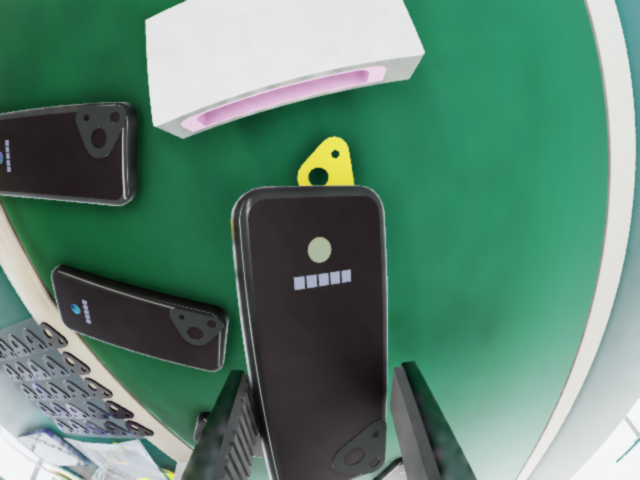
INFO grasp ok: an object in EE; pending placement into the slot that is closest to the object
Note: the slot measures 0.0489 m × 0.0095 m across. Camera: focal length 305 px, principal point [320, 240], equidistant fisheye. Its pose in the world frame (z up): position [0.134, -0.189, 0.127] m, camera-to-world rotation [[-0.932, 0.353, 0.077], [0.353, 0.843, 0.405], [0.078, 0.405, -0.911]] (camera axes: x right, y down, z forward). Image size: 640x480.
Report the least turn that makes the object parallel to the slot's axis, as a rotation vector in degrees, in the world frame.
[-2, -3, 10]
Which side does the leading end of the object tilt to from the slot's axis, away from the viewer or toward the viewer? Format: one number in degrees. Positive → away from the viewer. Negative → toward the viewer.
+1
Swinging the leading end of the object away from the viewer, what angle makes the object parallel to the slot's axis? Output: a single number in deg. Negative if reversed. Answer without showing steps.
-1
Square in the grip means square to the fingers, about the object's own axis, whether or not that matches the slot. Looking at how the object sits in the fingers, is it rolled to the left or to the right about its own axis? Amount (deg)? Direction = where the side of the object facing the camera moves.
Right, 25°
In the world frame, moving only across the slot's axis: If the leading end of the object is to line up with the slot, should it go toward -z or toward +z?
+z
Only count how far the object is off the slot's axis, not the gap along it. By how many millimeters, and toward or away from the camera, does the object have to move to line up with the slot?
10.1 mm toward the camera.
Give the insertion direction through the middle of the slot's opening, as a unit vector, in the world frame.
[-0.13, -0.94, -0.33]
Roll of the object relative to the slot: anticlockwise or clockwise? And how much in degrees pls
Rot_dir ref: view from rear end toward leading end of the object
Clockwise, 27°
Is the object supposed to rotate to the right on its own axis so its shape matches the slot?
No
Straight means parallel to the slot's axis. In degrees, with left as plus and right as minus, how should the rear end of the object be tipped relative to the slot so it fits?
-10°
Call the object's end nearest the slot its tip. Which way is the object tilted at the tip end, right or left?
Right
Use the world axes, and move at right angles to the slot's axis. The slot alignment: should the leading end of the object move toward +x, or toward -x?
+x
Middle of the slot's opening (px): [281, 95]
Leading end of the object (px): [311, 186]
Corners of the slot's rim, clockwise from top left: [192, 117], [370, 67], [366, 82], [205, 126]
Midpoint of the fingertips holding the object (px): [324, 389]
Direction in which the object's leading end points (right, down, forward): [-0.06, -1.00, -0.07]
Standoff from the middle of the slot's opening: 25.6 mm
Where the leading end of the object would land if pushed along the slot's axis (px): [291, 105]
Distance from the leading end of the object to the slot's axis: 10.3 mm
